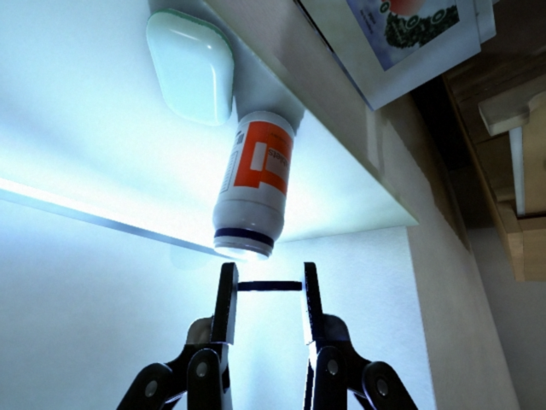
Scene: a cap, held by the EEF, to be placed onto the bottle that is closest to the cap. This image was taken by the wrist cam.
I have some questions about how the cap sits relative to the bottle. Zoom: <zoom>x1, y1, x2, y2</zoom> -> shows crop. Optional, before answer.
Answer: <zoom>190, 170, 370, 350</zoom>
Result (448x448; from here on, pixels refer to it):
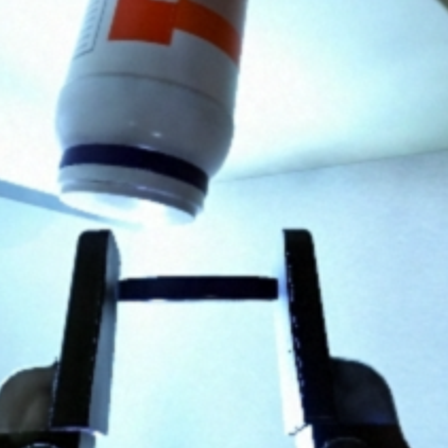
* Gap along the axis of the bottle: 13.6 mm

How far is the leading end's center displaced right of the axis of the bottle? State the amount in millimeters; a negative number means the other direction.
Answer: 20.3
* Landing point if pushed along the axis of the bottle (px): x=206, y=222

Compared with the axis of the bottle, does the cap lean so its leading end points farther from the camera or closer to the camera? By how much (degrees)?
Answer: 0 deg
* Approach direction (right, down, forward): [0.14, -0.89, 0.43]
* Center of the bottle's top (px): x=127, y=211
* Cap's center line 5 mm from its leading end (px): x=199, y=302

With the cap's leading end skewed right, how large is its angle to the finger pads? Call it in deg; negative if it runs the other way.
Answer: 0

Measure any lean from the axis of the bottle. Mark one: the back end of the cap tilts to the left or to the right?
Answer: right

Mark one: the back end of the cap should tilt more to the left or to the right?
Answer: left
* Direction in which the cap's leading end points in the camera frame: [0.00, -0.91, 0.42]
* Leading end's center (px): x=199, y=279
